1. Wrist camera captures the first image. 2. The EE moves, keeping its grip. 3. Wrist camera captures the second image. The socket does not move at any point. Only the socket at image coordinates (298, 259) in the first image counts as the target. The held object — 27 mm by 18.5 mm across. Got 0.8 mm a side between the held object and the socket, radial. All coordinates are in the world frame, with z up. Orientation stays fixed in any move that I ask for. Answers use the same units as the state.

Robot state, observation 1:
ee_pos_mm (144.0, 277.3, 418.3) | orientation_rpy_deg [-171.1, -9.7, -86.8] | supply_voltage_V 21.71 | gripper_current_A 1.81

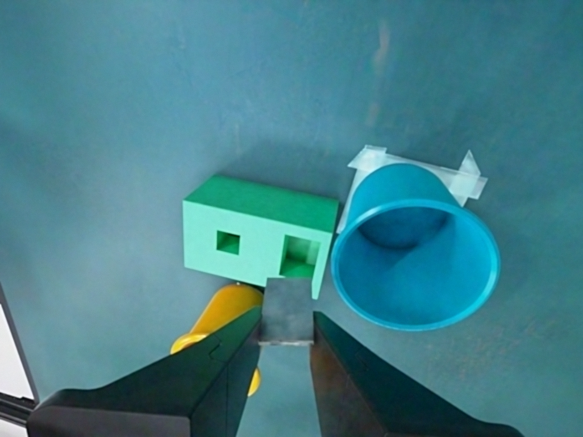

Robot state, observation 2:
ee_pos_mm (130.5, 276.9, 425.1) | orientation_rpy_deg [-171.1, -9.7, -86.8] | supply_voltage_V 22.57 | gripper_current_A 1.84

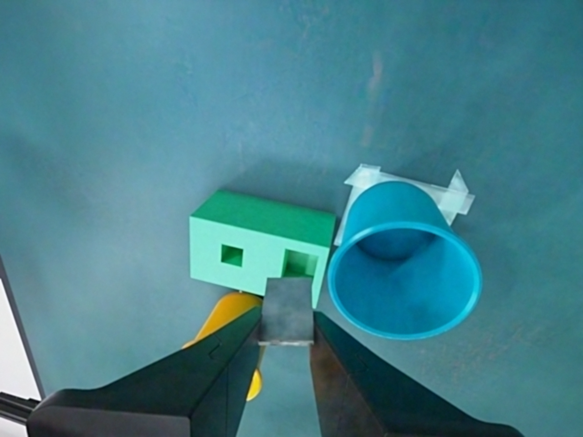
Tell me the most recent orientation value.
[-171.1, -9.7, -86.8]

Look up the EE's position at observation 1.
(144.0, 277.3, 418.3)

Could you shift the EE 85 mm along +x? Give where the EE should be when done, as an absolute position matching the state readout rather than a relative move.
(215.5, 276.9, 425.1)
